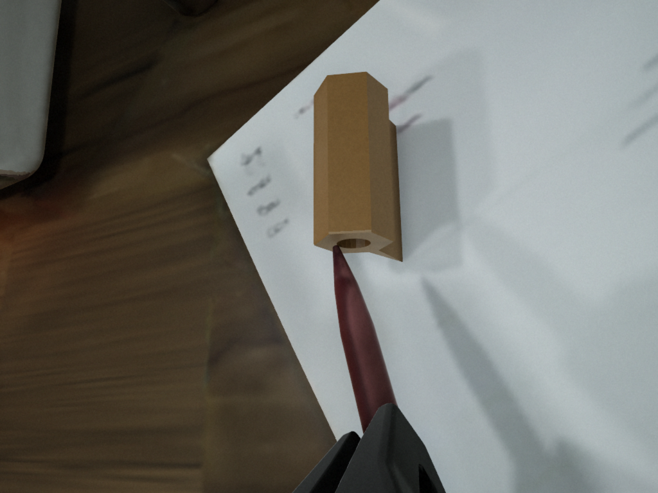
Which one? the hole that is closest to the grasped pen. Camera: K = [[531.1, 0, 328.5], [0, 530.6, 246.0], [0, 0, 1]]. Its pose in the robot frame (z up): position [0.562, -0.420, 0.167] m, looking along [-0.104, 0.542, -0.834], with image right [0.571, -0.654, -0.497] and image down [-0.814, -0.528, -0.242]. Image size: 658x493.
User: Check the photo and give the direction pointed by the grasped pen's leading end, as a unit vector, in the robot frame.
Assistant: [0.42, 0.86, -0.28]

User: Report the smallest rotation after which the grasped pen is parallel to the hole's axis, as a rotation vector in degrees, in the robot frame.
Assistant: [11, -13, -22]

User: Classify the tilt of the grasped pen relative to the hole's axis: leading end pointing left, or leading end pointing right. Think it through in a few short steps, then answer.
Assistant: Leading end at [335, 246]
30 mm back along its center line: [357, 330]
If it were straight, that would be at [336, 348]
The difference has a component of 21.1 px right
At about 3.72 px/mm, that's 21.1 / 3.72 = 5.7 mm
Its rear end leans asin(5.7 / 30) = 11° that way, so its leading end points left
Final answer: left

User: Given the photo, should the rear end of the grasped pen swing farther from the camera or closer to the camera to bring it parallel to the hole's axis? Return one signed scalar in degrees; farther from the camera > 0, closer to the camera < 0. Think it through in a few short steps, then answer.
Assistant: If it were straight, the grasped pen would be seen about 74° from end-on
It's seen about 49° from end-on
Its rear end leans 74 - 49 = 25° closer to the camera, so its leading end points farther from the camera
Final answer: +25

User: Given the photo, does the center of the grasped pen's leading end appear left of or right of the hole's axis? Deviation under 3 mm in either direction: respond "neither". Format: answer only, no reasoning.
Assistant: left

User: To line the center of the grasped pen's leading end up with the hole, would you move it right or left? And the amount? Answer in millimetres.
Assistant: right, 5.4 mm

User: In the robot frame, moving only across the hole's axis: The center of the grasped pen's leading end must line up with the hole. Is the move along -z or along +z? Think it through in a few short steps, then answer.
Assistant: Move right ≈ 5.4 mm, along [0.59, -0.66, -0.47]
Move farther from the camera ≈ 2.8 mm, along [-0.31, 0.35, -0.88]
z: 5.4 × -0.47 + 2.8 × -0.88 = -5.0 mm
Final answer: -z

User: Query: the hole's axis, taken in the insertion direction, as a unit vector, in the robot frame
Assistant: [0.75, 0.66, 0.00]

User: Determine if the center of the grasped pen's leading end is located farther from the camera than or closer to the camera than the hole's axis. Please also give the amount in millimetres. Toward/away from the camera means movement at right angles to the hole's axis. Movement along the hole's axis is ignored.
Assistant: closer, 2.8 mm
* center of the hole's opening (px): [353, 243]
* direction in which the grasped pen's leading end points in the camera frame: [-0.18, -0.73, 0.66]
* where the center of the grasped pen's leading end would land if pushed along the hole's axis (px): [335, 241]
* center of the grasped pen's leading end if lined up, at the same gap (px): [353, 248]
